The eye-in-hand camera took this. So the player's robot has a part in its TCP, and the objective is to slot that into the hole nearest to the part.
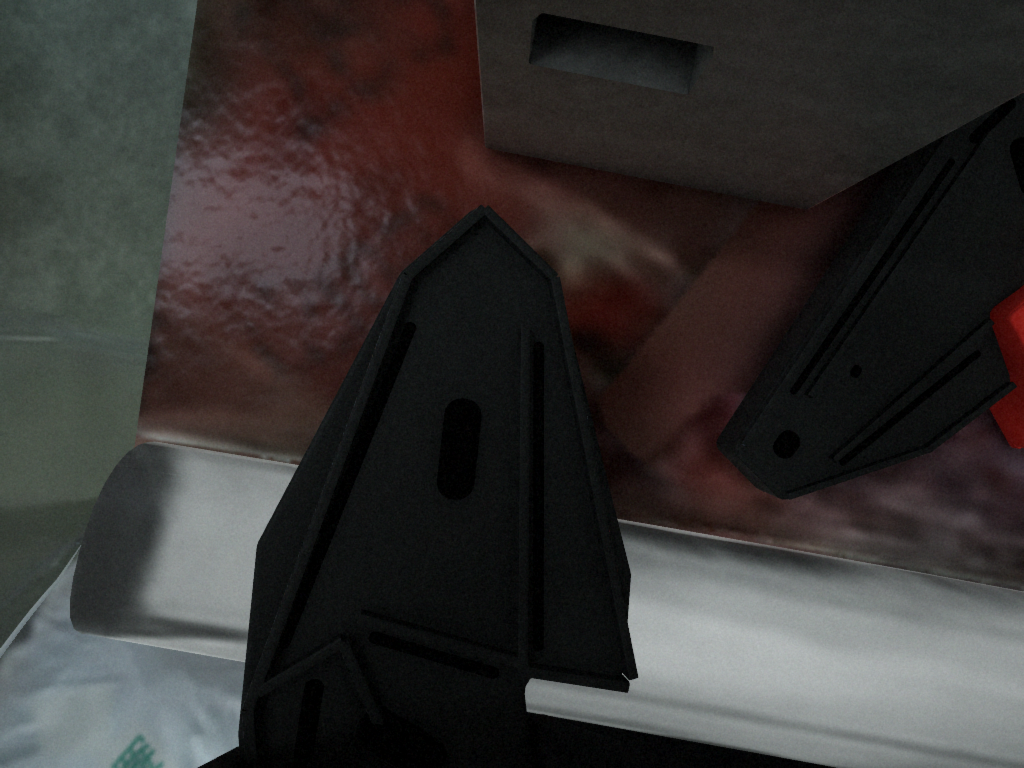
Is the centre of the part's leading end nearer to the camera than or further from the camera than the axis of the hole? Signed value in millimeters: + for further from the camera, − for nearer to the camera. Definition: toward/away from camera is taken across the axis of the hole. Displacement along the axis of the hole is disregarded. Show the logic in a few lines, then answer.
Leading end at (480, 217), hole at (616, 56)
Gap along the axis ≈ 25.1 mm
Pushed straight in, it lands at (516, 22)
Its miss has a component of 14.0 px nearer to the camera
Scale that way ≈ 4.36 px/mm
Offset = 14.0 / 4.36 = 3.2 mm
Answer: -3.2

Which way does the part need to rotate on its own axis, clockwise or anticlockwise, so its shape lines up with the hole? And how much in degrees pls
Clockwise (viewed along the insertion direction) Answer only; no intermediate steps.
anticlockwise, 10 degrees

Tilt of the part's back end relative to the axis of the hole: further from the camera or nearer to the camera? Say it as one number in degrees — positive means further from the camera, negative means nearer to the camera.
-4

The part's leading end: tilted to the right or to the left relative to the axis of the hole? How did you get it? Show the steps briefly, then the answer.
Leading end at (480, 217)
50 mm back along its center line: (447, 617)
If it were straight, that would be at (409, 603)
The difference has a component of 41.8 px to the right
At about 7.99 px/mm, that's 41.8 / 7.99 = 5.2 mm
Its back end leans asin(5.2 / 50) = 6° that way, so its leading end points to the left
Answer: left

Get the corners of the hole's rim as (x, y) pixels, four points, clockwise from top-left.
(533, 11), (718, 47), (687, 94), (528, 63)

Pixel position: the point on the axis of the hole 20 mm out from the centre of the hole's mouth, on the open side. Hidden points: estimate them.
(588, 205)

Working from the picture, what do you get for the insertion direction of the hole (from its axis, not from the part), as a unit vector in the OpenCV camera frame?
[0.18, -0.98, -0.01]

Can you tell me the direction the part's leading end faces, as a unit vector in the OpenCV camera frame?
[0.08, -1.00, 0.05]

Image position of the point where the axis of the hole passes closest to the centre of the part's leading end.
(581, 243)
